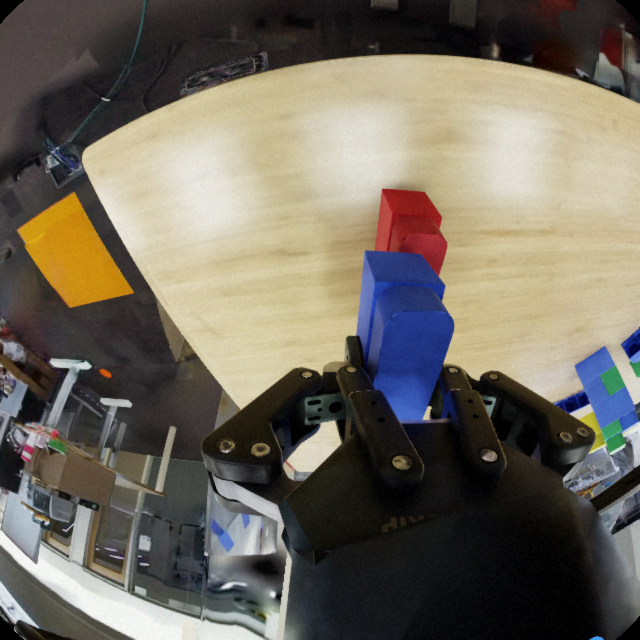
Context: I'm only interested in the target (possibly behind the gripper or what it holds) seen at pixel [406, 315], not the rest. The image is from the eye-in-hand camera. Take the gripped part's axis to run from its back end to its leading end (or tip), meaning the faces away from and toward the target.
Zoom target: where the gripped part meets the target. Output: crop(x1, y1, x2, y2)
crop(220, 200, 550, 530)
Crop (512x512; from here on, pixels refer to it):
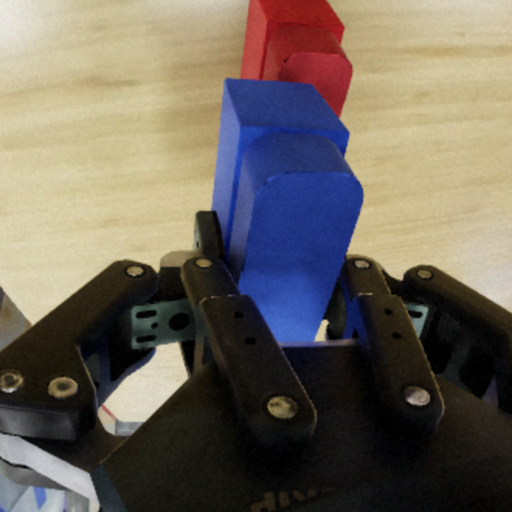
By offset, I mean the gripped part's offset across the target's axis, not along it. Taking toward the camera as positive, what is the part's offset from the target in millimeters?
-1.9 mm
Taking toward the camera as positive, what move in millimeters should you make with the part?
1.9 mm
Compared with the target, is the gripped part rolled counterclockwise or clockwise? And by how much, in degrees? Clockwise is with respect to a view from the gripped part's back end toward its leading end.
1° clockwise
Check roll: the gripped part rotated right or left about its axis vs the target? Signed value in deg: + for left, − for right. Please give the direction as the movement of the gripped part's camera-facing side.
-1
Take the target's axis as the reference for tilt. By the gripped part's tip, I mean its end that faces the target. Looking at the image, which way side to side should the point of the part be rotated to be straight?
Right
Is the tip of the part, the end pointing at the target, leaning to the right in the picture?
No
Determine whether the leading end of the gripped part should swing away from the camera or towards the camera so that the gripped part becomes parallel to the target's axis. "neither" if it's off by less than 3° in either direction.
towards
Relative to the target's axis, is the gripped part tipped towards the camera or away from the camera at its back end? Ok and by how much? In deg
14° towards
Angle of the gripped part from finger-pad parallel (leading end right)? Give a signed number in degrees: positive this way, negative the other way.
-2
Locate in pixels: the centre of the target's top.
(288, 179)
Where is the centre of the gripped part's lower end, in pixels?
(247, 230)
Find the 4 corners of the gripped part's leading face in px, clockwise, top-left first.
(224, 77), (313, 83), (258, 332), (195, 332)
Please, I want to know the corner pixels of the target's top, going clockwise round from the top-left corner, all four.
(281, 50), (359, 56), (290, 261), (237, 261)
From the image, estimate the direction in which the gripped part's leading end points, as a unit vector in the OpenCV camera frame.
[0.02, -0.53, 0.85]
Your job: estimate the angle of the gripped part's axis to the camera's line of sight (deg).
39
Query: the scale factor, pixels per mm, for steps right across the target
2.3
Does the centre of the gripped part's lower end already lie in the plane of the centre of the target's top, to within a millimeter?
no
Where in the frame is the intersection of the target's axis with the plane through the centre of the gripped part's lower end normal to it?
(298, 217)
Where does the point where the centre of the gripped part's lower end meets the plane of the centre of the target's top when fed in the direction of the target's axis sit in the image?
(241, 192)
